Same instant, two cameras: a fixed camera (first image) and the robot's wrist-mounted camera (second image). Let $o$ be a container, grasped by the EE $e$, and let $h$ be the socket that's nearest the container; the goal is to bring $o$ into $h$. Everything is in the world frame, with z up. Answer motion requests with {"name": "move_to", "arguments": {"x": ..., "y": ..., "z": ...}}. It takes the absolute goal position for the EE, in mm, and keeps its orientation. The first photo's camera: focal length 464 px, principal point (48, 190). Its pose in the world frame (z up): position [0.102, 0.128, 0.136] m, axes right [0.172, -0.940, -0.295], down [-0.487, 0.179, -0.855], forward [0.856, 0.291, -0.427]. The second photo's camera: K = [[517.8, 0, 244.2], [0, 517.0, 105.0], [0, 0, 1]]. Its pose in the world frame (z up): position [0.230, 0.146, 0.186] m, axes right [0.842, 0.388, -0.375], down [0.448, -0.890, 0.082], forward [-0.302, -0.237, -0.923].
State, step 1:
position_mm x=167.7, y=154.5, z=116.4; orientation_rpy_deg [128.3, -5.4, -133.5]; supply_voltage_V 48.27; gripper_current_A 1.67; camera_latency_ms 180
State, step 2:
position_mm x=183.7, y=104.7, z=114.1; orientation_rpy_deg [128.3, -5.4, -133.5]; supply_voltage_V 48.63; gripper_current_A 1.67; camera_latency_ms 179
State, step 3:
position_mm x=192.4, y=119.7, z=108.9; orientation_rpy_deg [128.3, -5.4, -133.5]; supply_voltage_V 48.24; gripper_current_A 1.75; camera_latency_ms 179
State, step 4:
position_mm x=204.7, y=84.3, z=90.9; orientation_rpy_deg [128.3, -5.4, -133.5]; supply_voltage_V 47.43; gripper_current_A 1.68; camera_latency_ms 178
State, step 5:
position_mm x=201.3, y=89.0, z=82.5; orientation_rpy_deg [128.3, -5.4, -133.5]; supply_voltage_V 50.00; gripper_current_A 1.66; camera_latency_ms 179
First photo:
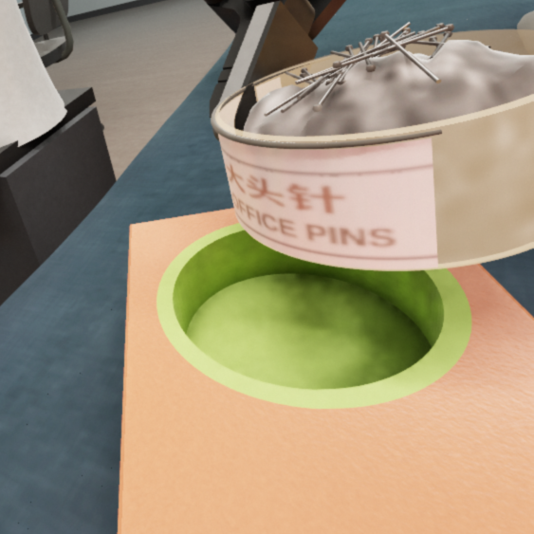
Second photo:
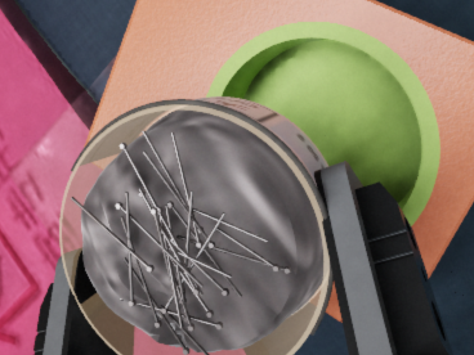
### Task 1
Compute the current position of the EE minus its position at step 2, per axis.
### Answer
x=17.6, y=-15.7, z=-31.6

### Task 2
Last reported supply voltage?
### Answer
50.00 V

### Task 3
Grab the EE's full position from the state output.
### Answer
x=201.3, y=89.0, z=82.5
